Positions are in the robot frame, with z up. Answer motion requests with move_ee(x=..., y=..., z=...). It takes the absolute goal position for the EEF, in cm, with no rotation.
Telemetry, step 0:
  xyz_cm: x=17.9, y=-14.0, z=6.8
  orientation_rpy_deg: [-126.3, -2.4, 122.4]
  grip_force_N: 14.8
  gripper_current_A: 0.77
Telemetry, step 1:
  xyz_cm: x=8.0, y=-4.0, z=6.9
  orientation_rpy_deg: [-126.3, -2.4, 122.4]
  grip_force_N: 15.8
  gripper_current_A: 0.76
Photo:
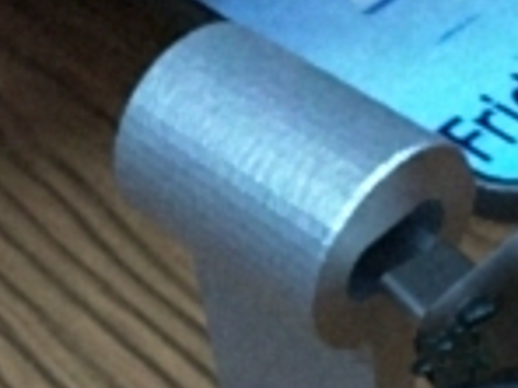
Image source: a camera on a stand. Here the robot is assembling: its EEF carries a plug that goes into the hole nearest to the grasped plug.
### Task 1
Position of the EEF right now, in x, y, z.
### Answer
x=8.0, y=-4.0, z=6.9
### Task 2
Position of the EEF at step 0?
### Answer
x=17.9, y=-14.0, z=6.8
